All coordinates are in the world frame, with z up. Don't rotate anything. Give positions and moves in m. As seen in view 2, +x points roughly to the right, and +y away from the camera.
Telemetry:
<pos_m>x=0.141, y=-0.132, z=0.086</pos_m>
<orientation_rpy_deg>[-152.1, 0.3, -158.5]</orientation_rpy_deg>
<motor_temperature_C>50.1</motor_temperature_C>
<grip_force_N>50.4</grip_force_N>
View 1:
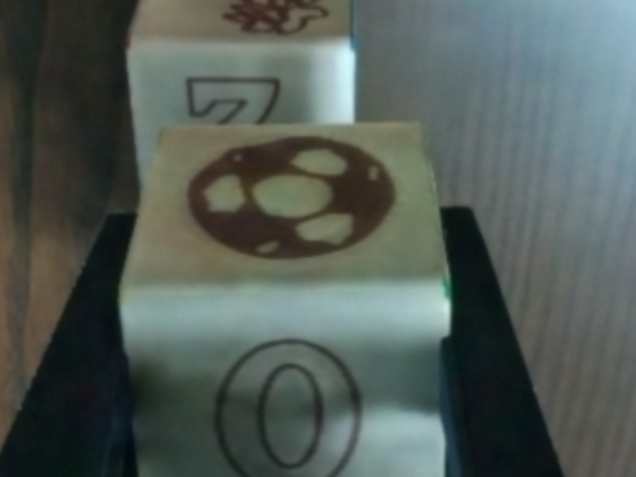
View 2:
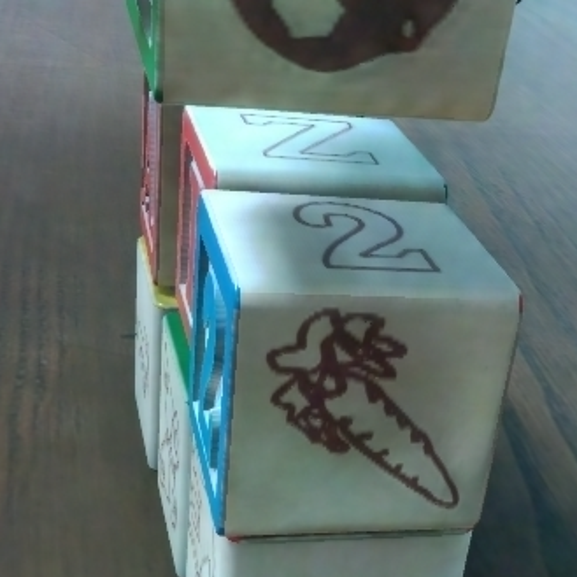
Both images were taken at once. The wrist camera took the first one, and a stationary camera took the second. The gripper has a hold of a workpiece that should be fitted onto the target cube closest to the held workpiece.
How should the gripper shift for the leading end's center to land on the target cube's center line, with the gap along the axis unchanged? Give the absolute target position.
x=0.148, y=-0.129, z=0.086
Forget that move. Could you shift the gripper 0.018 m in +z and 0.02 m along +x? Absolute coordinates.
x=0.161, y=-0.132, z=0.104
